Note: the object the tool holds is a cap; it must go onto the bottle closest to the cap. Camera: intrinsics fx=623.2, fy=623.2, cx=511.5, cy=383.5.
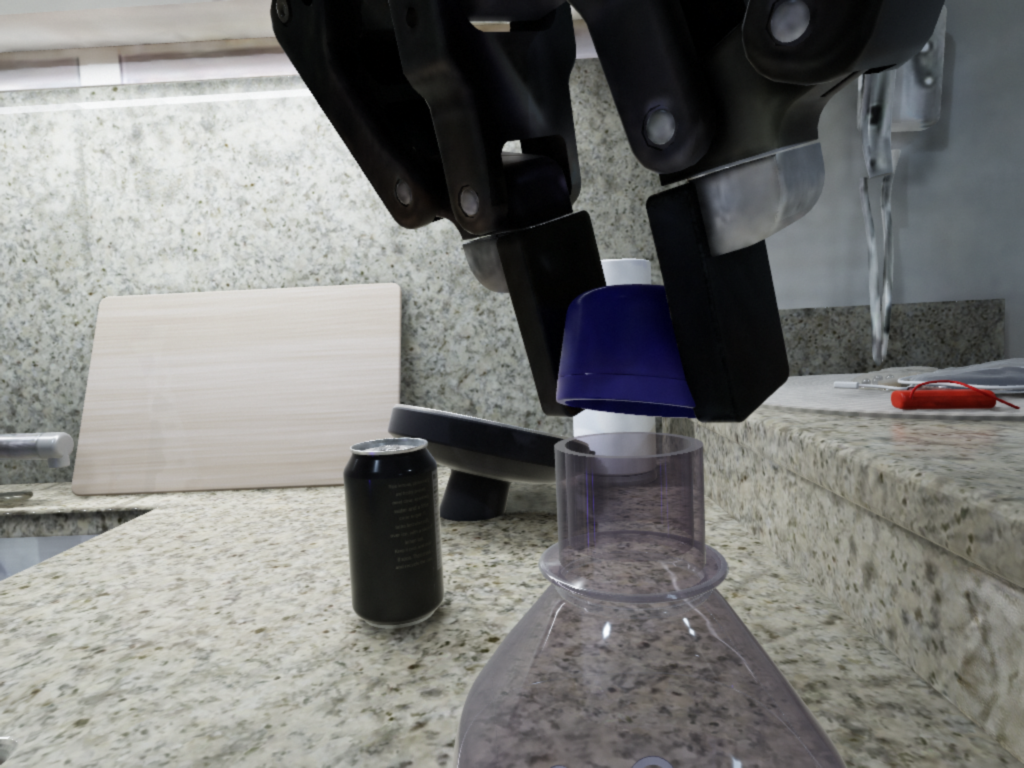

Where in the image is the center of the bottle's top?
(627, 443)
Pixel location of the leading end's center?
(638, 409)
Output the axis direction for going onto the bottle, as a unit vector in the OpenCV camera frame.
[0.05, 1.00, 0.08]
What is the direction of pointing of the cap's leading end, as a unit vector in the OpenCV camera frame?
[-0.10, 0.99, -0.11]
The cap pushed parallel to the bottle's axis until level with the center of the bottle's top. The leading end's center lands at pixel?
(639, 438)
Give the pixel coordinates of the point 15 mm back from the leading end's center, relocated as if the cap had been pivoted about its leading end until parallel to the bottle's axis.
(635, 325)
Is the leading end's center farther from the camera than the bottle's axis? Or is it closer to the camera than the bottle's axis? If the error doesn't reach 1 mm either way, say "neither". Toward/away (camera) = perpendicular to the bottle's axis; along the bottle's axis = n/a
Farther
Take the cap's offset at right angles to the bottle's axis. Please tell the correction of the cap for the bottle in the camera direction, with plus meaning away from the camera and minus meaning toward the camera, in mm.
-5.4 mm
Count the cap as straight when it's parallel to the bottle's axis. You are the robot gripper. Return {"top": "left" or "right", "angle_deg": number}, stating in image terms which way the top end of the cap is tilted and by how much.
{"top": "right", "angle_deg": 6}
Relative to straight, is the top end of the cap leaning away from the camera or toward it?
It leans 12 degrees away from the camera.
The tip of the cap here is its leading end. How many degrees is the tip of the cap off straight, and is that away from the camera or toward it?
12°, toward the camera
